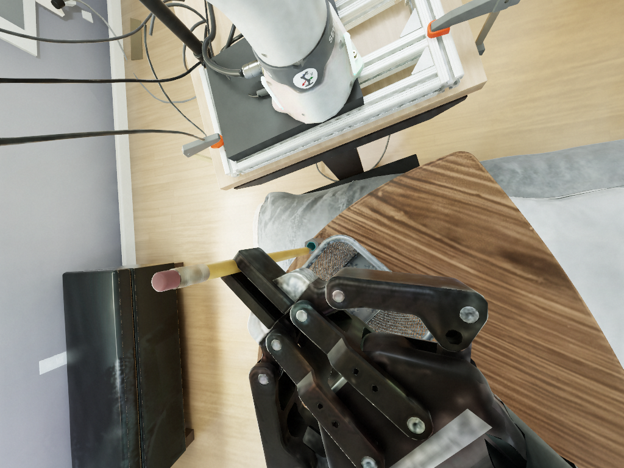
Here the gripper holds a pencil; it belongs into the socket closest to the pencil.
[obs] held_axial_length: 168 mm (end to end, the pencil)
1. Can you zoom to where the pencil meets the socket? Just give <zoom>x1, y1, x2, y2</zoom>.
<zoom>260, 200, 360, 300</zoom>
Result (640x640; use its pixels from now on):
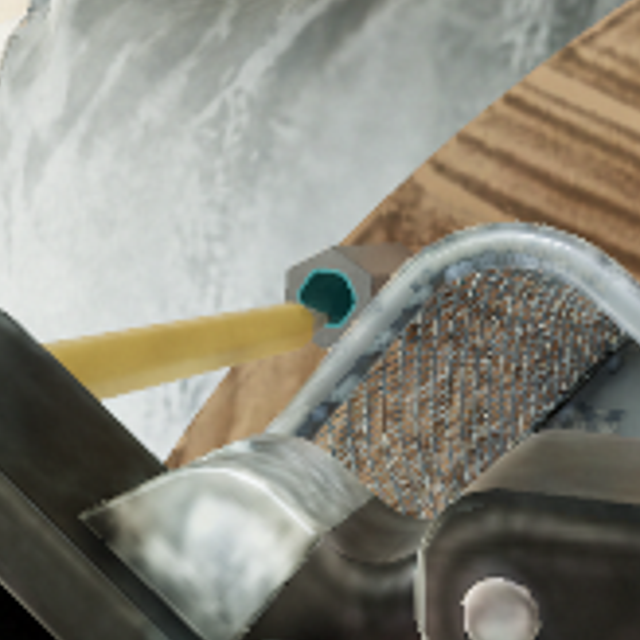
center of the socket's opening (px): (326, 298)
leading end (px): (328, 318)
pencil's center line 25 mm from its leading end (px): (275, 329)
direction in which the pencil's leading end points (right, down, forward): [0.31, 0.00, 0.95]
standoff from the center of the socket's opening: 7.2 mm
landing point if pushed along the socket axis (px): (341, 315)

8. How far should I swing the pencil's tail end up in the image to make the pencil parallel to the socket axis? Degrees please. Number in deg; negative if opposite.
0

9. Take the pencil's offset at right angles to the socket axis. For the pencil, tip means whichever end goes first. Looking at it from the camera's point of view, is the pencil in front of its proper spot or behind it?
front

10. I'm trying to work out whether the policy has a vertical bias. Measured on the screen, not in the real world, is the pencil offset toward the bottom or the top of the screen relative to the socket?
Bottom

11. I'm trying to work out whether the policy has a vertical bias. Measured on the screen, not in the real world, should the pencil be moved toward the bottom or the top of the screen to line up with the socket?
Top
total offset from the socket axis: 3.9 mm
